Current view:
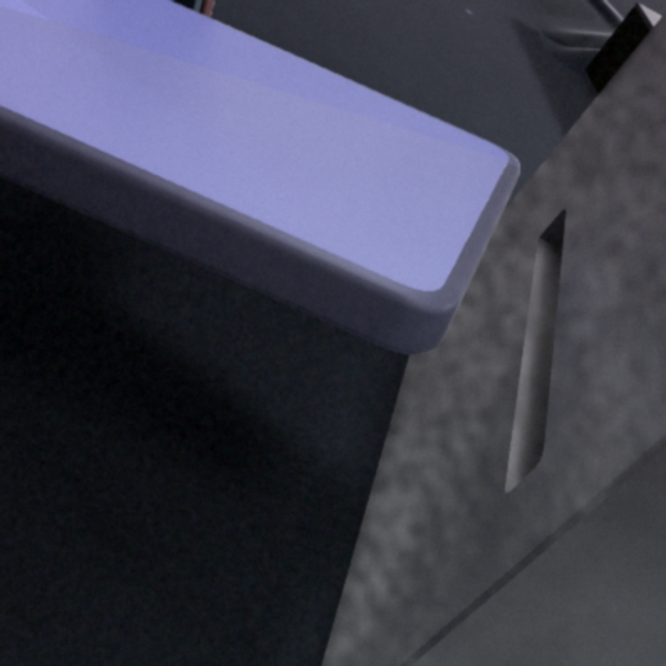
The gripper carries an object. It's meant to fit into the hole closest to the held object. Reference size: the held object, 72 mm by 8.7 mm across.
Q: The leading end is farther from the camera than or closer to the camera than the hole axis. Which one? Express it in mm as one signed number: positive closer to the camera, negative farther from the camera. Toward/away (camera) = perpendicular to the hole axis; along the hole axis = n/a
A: 9.1
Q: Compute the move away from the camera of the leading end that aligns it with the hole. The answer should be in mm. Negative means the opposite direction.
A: 9.1
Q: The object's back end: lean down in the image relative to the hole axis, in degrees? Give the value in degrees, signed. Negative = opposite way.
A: 8
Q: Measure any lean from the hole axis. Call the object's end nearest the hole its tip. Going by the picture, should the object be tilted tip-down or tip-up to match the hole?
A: tip-down
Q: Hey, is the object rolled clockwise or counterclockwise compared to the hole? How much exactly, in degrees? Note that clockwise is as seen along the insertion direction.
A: counterclockwise, 7°
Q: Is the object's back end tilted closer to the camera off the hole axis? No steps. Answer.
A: no
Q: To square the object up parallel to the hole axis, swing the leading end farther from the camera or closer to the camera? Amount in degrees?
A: farther, 13°
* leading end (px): x=487, y=243
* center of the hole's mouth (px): x=540, y=328
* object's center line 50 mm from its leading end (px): x=196, y=114
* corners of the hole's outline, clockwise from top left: x=566, y=204, x=542, y=460, x=503, y=497, x=538, y=237
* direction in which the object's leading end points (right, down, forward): [0.91, 0.41, -0.01]
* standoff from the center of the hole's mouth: 17.5 mm
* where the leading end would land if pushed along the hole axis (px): x=577, y=301
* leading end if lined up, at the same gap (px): x=454, y=274
